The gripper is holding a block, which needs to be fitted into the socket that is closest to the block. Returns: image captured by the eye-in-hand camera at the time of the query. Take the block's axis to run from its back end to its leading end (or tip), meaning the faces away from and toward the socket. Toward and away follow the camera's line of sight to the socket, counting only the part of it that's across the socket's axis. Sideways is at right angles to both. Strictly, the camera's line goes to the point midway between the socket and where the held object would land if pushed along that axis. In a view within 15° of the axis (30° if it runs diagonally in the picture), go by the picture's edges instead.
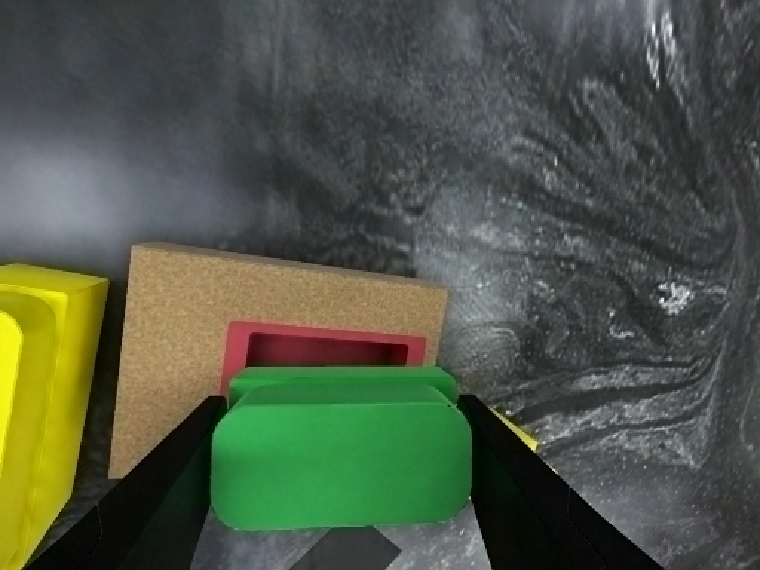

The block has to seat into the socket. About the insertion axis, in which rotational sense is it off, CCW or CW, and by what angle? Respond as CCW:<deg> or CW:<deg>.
CCW:6.8
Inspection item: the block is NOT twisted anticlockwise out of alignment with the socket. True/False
False
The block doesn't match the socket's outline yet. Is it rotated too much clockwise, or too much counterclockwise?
It's rotated too much counterclockwise.
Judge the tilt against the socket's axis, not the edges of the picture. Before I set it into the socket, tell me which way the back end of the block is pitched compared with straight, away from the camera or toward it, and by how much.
Toward the camera by 14.5°
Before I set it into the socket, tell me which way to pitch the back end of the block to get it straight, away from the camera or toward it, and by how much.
Away from the camera by 14.5°
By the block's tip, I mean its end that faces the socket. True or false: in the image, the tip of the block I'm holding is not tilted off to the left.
True
